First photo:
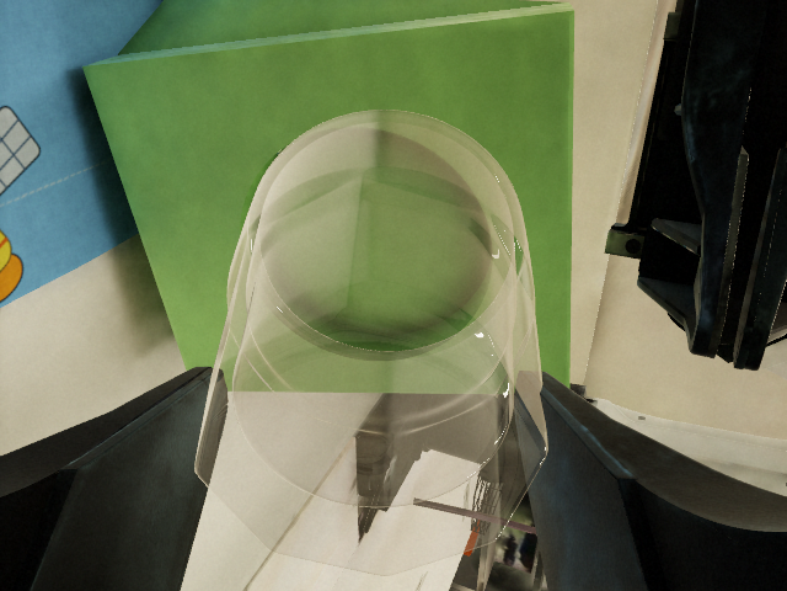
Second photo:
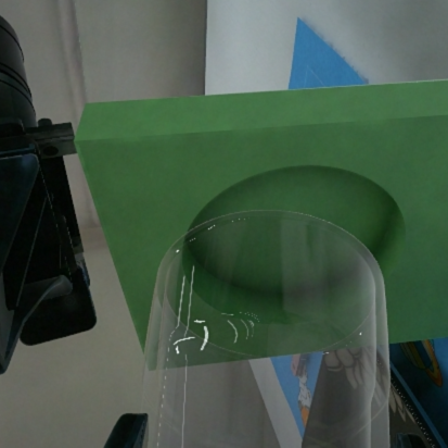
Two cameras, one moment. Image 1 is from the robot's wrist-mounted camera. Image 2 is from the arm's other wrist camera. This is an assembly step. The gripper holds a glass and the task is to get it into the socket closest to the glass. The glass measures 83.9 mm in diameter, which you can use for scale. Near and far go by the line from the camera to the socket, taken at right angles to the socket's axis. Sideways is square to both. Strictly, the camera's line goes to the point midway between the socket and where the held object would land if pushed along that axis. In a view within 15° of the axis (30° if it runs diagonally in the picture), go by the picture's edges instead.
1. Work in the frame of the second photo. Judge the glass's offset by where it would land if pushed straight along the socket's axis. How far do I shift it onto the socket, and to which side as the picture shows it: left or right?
11.7 mm to the right
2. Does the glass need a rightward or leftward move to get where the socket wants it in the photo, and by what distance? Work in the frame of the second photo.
Rightward, 11.7 mm
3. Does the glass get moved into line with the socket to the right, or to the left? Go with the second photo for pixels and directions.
right
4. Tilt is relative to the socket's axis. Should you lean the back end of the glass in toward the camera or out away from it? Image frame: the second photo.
away
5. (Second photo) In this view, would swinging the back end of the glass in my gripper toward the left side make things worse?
Yes
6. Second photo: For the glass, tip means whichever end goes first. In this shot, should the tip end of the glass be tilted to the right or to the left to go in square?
It should be tilted to the left.
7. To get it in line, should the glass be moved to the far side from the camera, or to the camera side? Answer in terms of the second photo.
To the camera side, 6.7 mm.
